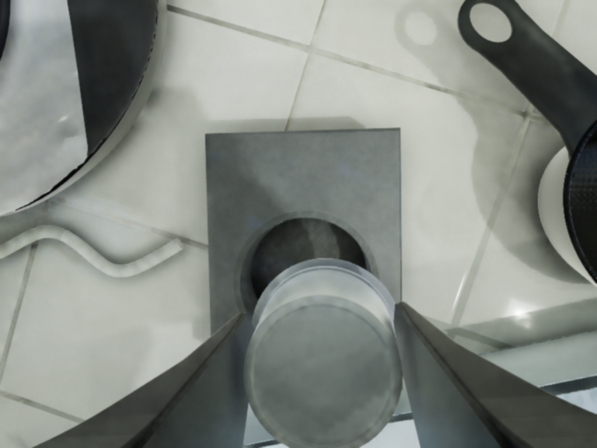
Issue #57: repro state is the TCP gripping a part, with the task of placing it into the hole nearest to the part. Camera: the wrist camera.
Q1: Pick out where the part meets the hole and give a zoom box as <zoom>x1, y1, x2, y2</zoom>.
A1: <zoom>170, 128, 490, 448</zoom>
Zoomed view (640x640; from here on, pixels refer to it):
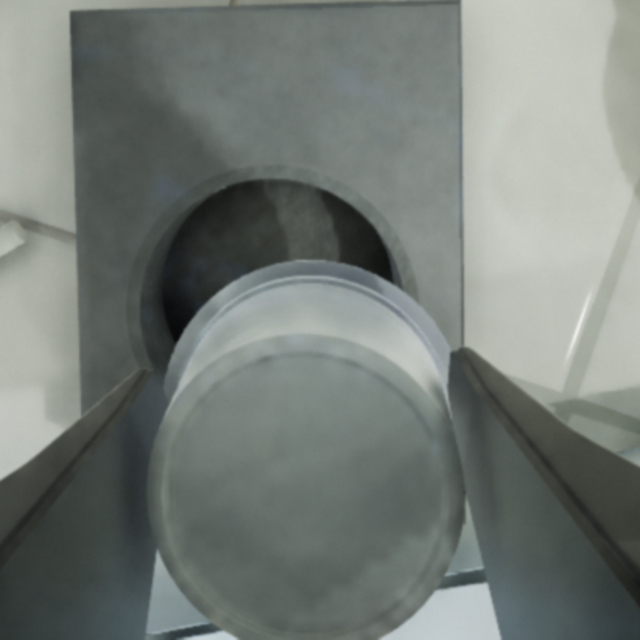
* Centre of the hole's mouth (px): (271, 311)
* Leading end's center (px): (311, 411)
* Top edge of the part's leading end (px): (312, 259)

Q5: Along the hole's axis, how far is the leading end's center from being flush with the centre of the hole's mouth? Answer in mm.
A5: Can't tell exactly when looking along the axis: roughly 30 to 50 mm. A look from the side would help.
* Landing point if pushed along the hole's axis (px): (312, 360)

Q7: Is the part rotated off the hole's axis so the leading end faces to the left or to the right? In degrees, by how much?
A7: 1 deg right

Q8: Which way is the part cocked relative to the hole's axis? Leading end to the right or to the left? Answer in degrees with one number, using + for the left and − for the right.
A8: -1

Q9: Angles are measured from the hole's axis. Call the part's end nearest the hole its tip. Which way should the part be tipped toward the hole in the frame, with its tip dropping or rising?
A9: rising

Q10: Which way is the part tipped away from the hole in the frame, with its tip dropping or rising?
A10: dropping

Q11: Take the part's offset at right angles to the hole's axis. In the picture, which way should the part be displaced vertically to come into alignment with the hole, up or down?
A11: Up
